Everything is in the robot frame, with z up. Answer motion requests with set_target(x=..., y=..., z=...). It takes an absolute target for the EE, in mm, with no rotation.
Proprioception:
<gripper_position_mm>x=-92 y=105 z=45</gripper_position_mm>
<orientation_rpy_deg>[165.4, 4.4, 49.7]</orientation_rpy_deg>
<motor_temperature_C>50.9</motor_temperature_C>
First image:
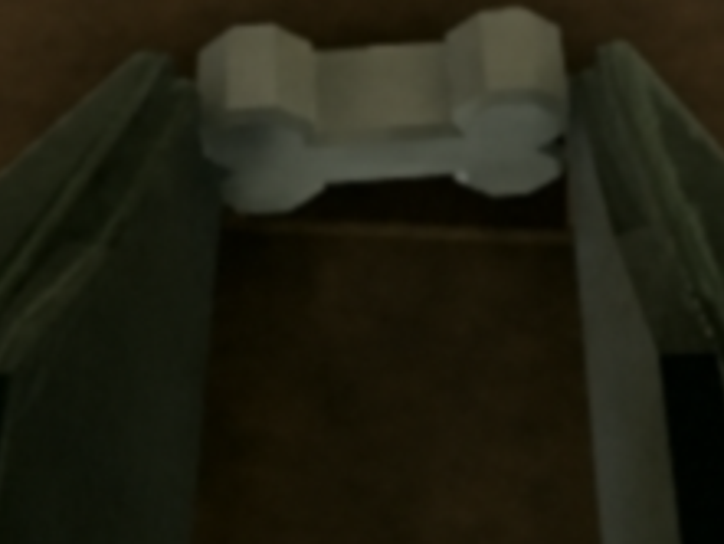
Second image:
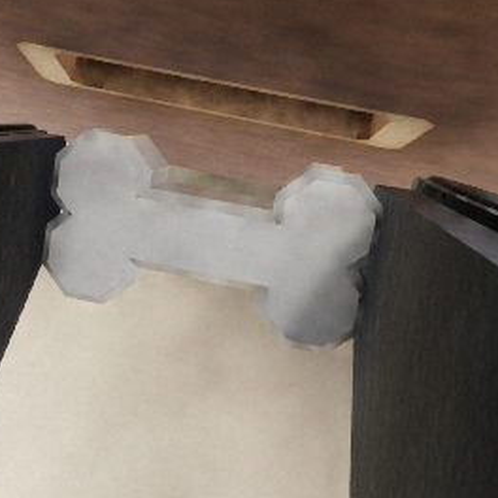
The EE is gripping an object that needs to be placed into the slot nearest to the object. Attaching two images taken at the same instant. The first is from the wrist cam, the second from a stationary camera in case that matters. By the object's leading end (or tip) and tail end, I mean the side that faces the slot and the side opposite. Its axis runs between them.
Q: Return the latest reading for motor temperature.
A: 50.9 C
